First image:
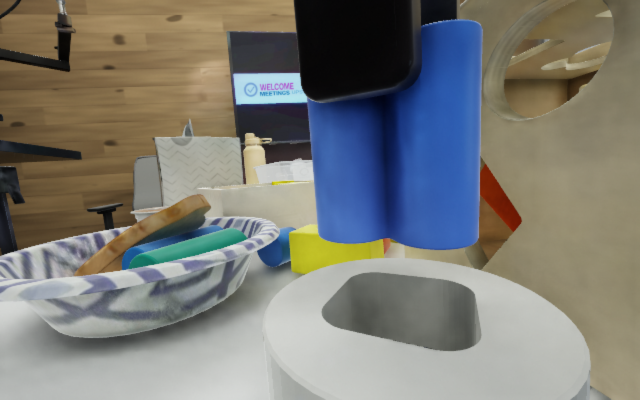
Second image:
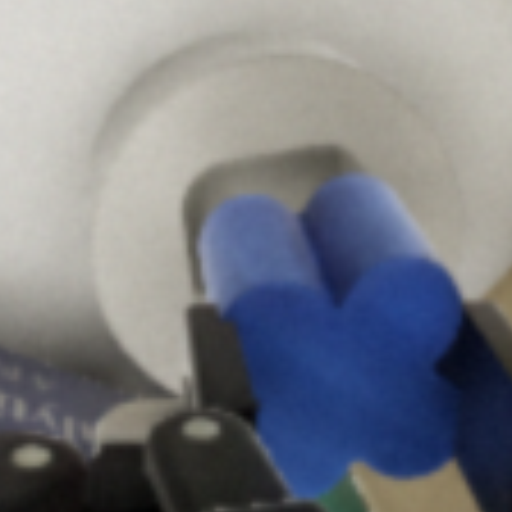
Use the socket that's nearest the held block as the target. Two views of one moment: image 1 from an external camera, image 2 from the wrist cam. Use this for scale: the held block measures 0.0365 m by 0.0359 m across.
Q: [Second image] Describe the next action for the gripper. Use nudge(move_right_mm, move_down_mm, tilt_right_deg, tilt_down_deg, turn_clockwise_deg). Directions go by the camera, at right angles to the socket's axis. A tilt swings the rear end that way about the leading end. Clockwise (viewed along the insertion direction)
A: nudge(-0.4, 0.3, 4, -2, 3)
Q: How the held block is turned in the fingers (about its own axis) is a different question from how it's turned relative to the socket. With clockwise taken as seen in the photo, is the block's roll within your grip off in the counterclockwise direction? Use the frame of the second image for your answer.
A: Yes
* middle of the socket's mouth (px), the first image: (399, 300)
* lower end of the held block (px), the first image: (396, 223)
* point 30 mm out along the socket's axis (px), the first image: (395, 191)
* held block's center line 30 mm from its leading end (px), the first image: (392, 107)
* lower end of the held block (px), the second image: (309, 281)
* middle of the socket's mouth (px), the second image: (282, 245)
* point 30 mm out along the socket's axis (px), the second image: (318, 300)
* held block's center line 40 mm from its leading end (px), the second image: (349, 385)
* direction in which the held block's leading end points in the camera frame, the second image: [0.04, -0.37, 0.93]
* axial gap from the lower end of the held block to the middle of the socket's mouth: 21.1 mm
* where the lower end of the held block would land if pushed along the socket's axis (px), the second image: (285, 243)
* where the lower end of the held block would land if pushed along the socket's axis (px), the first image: (399, 299)
